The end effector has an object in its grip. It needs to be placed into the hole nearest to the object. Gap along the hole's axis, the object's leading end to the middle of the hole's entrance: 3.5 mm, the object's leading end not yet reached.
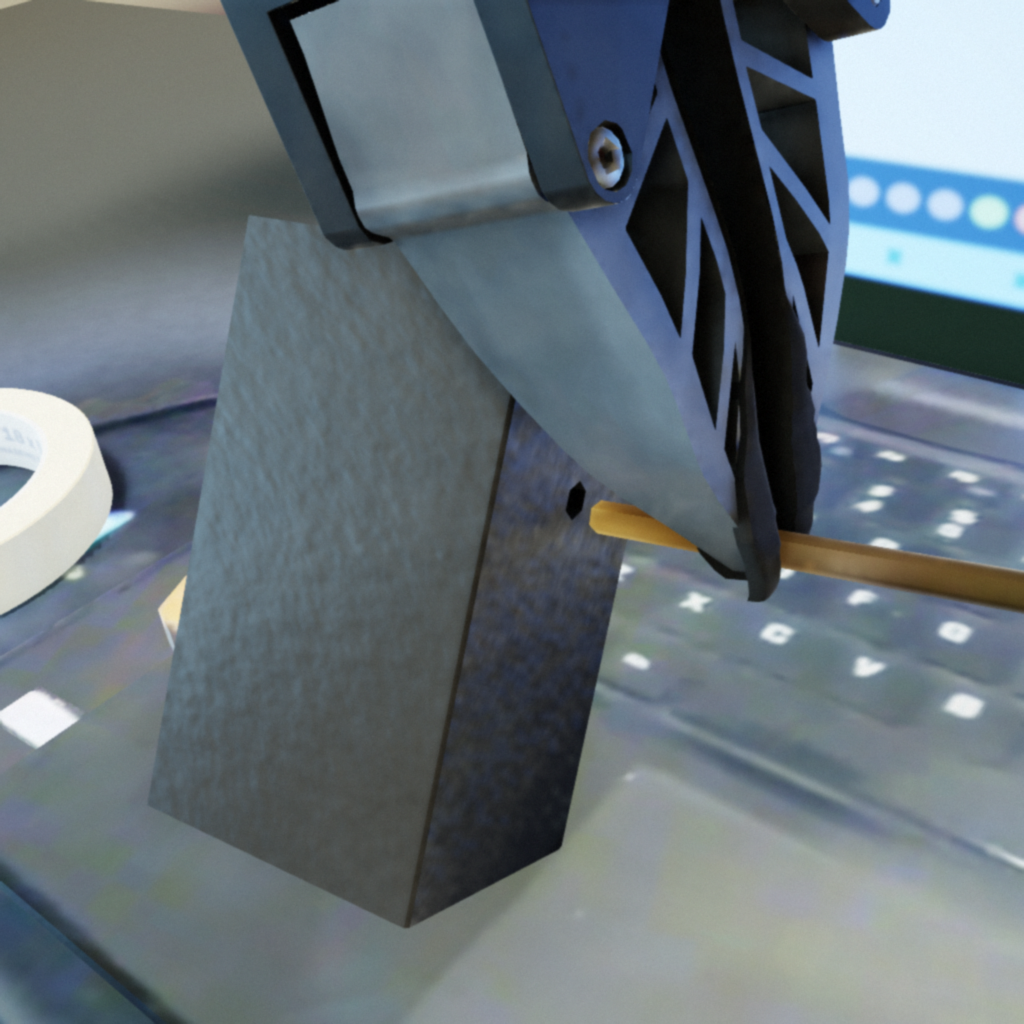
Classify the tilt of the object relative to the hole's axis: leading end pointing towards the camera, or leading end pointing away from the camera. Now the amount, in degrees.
11 degrees away
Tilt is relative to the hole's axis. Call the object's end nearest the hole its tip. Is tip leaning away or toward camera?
away
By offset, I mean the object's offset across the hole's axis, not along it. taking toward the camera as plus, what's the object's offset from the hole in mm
-1 mm
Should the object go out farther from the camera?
No
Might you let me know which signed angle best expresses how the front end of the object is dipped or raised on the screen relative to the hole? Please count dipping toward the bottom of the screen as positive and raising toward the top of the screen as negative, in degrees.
+4°
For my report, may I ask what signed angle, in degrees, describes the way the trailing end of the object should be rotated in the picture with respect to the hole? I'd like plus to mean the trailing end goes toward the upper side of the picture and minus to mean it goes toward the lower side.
-4°
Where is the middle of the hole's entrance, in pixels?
[575, 500]
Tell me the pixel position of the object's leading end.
[598, 516]
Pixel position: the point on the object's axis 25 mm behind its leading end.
[752, 544]
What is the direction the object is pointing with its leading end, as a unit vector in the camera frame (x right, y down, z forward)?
[-0.76, -0.14, 0.64]
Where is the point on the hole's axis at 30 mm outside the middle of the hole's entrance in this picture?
[774, 551]
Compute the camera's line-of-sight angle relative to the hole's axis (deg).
64
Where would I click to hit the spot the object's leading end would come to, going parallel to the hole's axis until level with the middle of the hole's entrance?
[577, 511]
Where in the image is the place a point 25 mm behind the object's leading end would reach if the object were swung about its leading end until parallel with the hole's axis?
[763, 559]
